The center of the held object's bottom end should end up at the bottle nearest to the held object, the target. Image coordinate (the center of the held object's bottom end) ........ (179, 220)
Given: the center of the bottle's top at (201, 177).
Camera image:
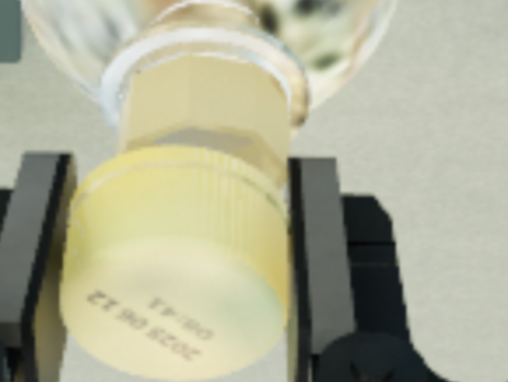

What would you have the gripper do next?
Tilt the held object's back end 4 degrees further from the camera, pivoting on its leading end. Shift the held object 2.9 mm to the right. Then guide it straight on.
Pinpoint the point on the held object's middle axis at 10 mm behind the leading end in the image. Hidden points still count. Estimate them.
(175, 278)
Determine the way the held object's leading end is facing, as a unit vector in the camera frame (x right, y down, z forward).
[0.04, -0.67, 0.74]
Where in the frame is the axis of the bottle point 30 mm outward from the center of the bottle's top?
(195, 362)
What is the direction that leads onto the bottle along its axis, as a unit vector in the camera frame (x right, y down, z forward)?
[0.03, -0.72, 0.69]
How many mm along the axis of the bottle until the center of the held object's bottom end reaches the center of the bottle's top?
7.6 mm
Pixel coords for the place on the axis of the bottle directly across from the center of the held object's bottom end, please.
(200, 220)
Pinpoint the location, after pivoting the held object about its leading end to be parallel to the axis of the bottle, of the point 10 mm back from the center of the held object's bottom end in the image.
(176, 281)
